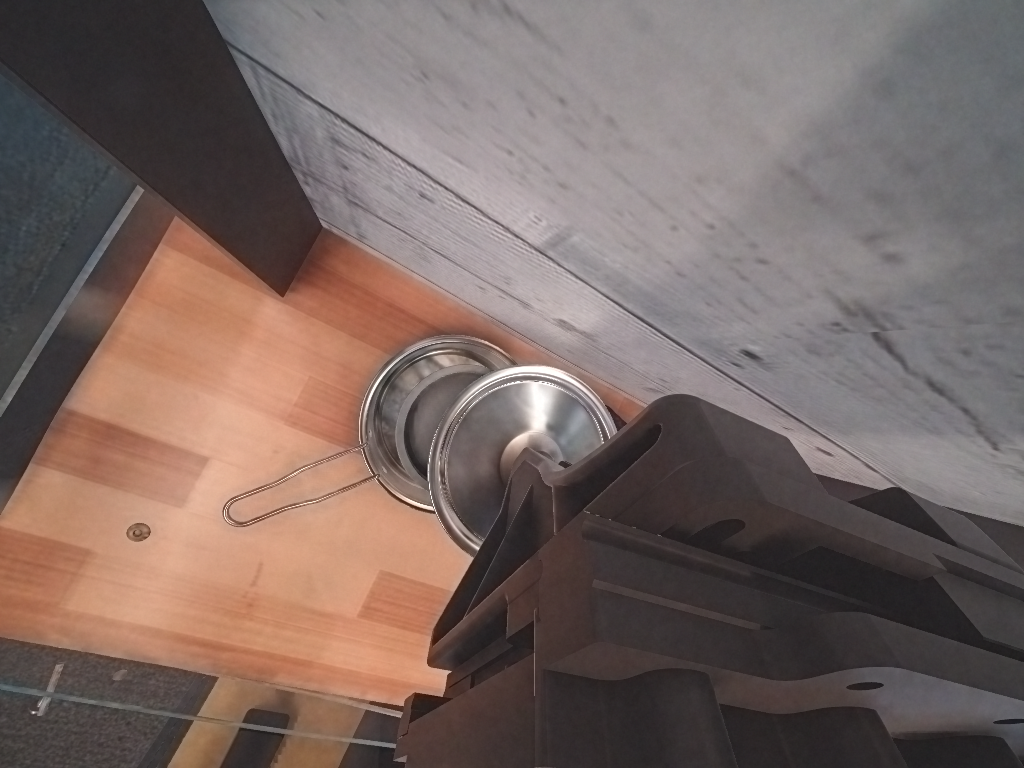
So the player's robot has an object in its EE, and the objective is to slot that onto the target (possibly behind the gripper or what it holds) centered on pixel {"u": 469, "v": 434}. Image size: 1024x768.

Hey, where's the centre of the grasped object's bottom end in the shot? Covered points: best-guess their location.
(529, 464)
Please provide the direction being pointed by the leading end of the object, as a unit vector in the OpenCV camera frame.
[-0.26, 0.04, 0.96]
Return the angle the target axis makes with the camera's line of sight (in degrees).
15°
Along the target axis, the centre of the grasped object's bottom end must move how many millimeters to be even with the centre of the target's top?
Can't tell exactly from nearly end-on: roughly 2 to 20 mm. A look from the side would help.
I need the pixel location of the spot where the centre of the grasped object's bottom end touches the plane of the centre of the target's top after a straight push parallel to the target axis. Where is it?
(523, 459)
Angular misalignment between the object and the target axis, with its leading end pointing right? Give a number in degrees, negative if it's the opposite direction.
+2
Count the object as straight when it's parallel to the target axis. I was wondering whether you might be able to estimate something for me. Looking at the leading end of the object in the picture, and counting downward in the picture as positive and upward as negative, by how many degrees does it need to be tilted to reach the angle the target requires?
-5°
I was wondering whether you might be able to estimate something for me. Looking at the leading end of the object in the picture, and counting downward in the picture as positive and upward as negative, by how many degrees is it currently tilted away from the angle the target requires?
+5°
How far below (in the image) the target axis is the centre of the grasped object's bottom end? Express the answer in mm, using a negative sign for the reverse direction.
+14.5
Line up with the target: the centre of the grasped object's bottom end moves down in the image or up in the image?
up
